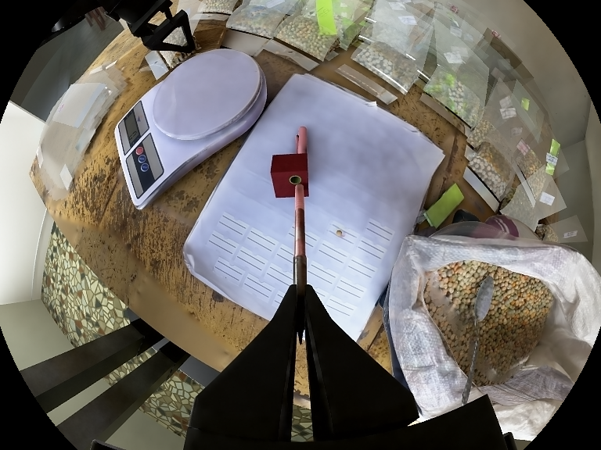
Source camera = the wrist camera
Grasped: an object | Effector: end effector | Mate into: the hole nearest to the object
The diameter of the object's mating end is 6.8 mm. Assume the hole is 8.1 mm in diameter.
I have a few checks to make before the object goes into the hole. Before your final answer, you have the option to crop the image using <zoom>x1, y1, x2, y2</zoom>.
<zoom>250, 140, 350, 240</zoom>
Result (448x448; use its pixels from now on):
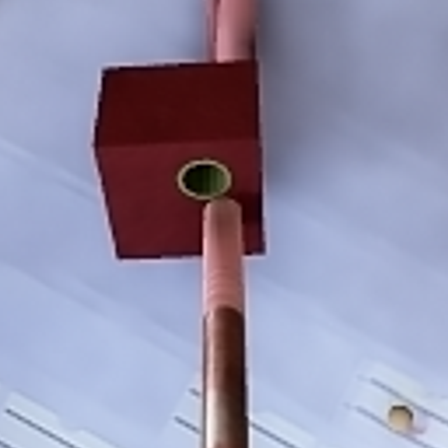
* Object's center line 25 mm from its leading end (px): [223, 296]
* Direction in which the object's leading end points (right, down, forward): [-0.01, -0.71, 0.70]
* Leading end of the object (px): [223, 209]
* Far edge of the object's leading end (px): [223, 223]
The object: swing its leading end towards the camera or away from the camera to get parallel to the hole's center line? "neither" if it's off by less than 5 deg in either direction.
Towards
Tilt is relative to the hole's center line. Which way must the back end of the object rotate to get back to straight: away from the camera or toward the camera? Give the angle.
Away from the camera, 11°
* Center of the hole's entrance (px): [204, 179]
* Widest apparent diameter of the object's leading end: 37 px
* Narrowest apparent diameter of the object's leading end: 29 px
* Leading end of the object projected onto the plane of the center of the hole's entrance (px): [223, 203]
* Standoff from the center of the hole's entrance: 1.4 mm
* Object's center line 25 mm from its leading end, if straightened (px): [223, 315]
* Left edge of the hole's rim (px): [181, 179]
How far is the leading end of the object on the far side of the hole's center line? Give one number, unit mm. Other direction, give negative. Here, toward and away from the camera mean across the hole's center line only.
6.3
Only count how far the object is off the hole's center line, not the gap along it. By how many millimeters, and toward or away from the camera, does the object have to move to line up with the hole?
6.3 mm toward the camera.
